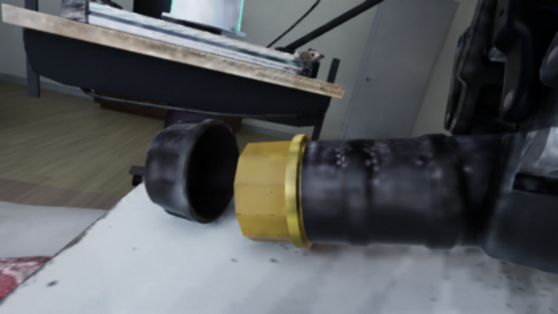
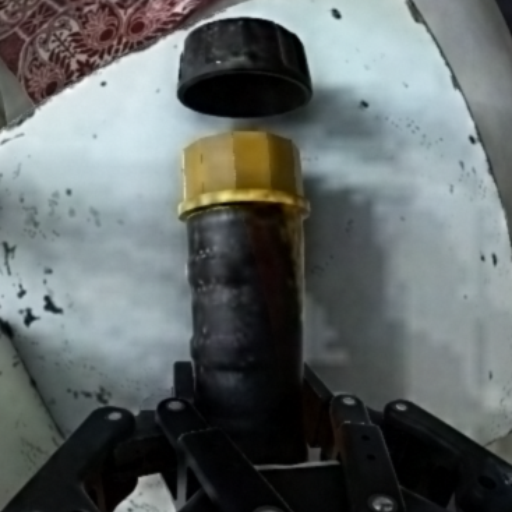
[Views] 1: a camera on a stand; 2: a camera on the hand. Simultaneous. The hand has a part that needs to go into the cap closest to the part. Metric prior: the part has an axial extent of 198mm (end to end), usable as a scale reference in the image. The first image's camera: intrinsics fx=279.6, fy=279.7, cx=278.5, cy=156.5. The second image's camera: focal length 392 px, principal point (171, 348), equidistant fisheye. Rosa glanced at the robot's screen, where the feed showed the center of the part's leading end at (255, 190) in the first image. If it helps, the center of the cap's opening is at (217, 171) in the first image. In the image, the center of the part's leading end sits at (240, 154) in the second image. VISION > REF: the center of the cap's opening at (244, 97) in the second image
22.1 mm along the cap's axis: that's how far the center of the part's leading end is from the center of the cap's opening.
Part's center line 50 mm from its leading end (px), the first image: (365, 190)
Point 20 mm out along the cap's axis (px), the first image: (253, 176)
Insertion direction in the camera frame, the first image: [-0.95, -0.09, 0.31]
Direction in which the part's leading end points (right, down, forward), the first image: [-0.96, 0.03, 0.29]
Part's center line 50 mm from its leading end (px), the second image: (247, 279)
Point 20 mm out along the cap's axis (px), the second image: (247, 145)
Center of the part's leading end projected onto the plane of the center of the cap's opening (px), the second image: (238, 103)
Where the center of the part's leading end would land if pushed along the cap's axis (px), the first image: (214, 184)

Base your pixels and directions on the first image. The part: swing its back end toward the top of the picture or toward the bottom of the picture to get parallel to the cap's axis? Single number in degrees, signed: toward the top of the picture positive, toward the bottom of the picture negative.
-7.4
